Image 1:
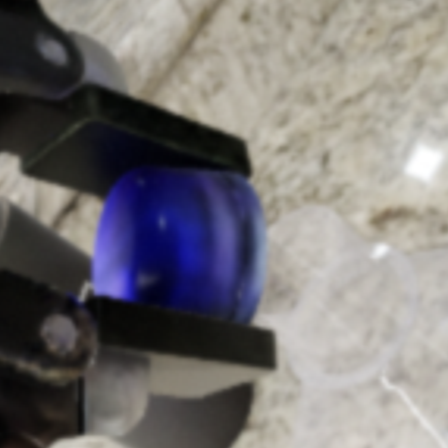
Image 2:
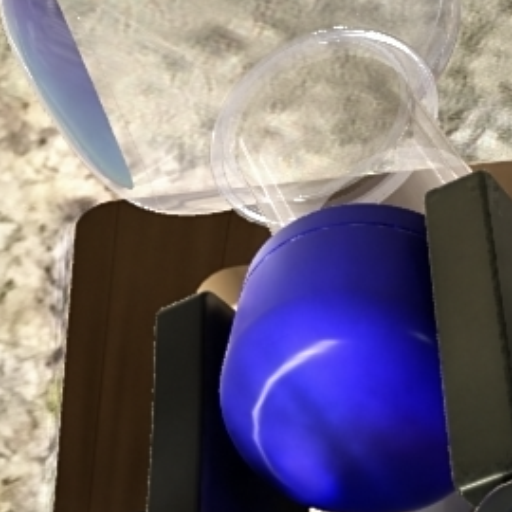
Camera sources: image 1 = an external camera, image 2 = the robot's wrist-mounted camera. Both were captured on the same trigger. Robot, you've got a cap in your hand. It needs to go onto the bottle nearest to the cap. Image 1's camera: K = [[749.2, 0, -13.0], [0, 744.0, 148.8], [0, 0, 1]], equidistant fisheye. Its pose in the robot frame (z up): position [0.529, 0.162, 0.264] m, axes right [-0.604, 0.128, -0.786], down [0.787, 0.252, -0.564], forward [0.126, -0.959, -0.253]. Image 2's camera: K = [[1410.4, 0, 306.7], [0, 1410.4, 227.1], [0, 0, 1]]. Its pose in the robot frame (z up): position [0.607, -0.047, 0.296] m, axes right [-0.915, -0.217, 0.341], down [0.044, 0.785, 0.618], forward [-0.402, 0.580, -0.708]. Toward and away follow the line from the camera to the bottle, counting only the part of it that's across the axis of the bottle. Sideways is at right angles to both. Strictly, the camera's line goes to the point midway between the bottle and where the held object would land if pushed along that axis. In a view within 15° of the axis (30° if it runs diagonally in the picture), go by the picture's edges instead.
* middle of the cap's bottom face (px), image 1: (224, 260)
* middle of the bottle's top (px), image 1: (288, 262)
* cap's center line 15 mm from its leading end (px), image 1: (144, 254)
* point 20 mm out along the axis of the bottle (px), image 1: (218, 205)
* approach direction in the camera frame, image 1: [0.79, 0.56, 0.25]
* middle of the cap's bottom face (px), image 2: (373, 314)
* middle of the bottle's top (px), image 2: (387, 231)
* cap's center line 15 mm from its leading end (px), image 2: (359, 398)
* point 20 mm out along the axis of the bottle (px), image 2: (455, 341)
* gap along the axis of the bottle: 13 mm
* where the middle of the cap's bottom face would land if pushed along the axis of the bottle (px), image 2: (334, 244)
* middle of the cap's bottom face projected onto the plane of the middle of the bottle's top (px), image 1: (269, 295)
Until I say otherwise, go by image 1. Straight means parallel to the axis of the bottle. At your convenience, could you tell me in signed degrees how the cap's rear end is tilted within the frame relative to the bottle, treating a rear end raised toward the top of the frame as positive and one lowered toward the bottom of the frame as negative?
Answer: -29°
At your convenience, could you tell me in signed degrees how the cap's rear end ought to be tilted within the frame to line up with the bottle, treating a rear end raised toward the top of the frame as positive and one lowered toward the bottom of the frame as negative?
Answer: +29°
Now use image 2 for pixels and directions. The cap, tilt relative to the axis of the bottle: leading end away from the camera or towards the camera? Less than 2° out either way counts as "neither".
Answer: away
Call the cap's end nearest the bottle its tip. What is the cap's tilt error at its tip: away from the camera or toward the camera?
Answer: The tip is off by 19° away from the camera.
